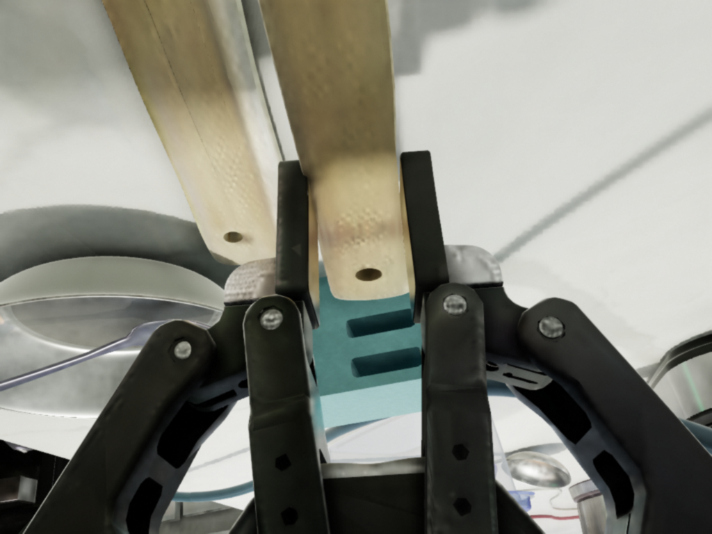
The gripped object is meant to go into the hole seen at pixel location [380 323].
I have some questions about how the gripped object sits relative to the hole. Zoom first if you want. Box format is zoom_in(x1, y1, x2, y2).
zoom_in(230, 70, 610, 450)
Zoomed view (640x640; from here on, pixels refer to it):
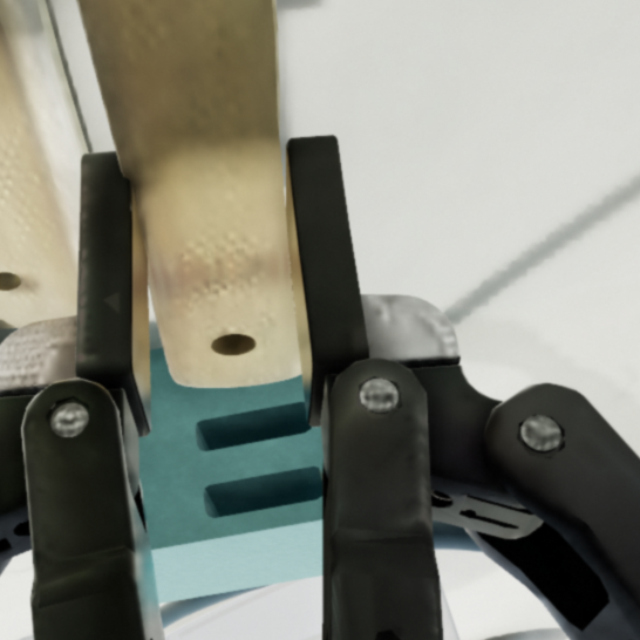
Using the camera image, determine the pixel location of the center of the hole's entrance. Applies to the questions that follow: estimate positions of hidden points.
[253, 426]
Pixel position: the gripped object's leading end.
[241, 374]
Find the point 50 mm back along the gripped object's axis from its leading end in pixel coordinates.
[219, 233]
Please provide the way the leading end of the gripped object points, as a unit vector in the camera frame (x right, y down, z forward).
[0.09, 0.48, 0.87]
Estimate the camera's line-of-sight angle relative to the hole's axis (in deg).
24 degrees
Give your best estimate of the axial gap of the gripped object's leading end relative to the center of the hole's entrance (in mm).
44.4 mm
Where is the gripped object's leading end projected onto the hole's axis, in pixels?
[221, 342]
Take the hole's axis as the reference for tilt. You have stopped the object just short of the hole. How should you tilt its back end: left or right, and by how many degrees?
Left, 5°
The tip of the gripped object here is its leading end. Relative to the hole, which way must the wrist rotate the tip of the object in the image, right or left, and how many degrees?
Right, 5 degrees
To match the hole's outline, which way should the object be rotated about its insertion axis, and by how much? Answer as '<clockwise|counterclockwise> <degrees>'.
counterclockwise 4
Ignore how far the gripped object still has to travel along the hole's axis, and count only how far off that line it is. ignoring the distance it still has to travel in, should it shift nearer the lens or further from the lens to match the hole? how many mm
further from the lens, 8.5 mm
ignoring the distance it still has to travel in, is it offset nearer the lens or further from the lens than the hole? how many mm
nearer the lens, 8.5 mm
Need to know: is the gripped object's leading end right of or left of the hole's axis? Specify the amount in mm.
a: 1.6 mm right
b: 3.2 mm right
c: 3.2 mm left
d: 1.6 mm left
a
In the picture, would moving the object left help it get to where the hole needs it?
Yes
